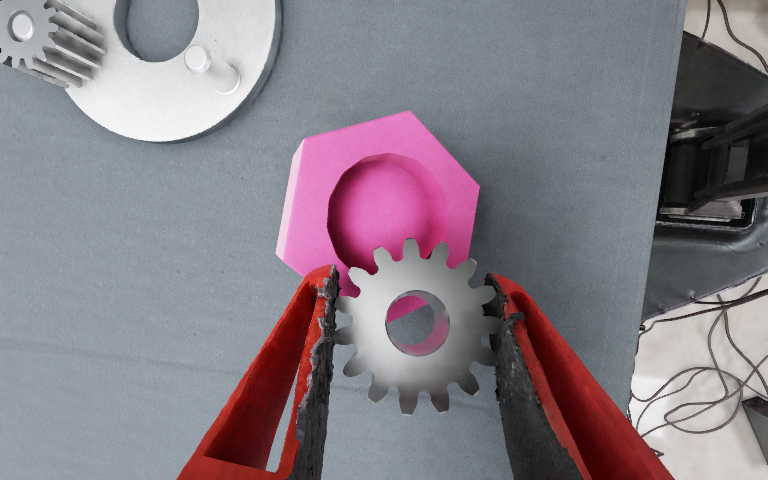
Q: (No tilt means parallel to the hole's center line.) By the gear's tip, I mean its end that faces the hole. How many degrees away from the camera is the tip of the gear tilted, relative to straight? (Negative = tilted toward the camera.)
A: 25°
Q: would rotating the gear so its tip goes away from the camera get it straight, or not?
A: no
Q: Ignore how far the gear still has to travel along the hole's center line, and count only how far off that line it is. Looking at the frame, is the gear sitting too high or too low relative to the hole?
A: Too low
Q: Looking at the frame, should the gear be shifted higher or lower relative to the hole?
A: Higher
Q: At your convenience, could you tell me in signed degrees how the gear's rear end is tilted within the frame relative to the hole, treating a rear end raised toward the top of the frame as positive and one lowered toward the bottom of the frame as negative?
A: +7°
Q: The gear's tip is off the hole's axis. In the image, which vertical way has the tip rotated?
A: Down
